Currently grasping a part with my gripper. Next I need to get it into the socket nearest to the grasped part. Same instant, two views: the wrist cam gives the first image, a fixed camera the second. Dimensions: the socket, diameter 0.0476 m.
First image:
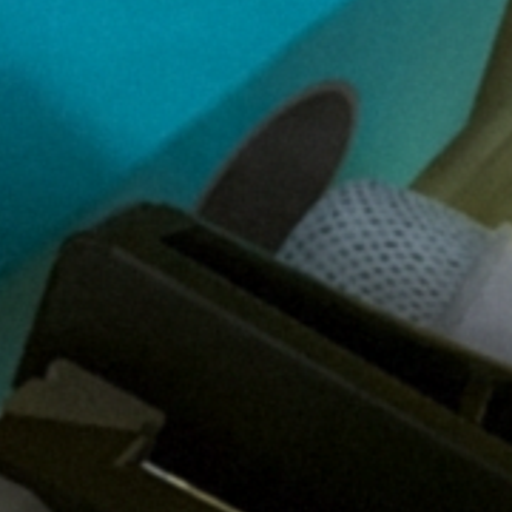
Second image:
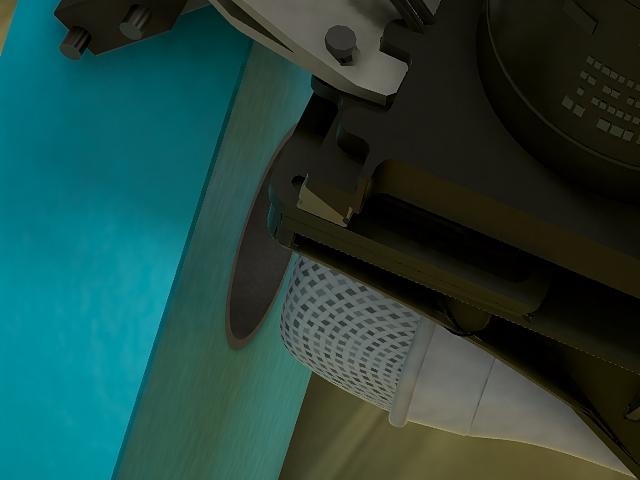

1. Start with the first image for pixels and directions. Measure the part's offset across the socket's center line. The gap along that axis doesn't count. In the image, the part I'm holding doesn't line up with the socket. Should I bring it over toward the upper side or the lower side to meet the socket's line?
upper
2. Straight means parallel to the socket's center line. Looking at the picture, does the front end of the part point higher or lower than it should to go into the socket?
lower
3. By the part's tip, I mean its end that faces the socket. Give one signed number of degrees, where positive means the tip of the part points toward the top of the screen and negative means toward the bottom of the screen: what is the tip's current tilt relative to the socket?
-3.3
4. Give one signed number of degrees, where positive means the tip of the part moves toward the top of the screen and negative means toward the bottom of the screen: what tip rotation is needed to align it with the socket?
3.3
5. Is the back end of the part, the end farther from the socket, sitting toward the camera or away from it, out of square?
Away from it
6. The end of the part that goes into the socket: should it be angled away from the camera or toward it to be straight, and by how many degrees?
Away from the camera, 4.8°
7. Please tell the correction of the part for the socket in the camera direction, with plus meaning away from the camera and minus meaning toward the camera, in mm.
-2.0 mm
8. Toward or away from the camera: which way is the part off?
Away from the camera
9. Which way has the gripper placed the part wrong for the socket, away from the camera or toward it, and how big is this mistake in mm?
Away from the camera, 2.0 mm.
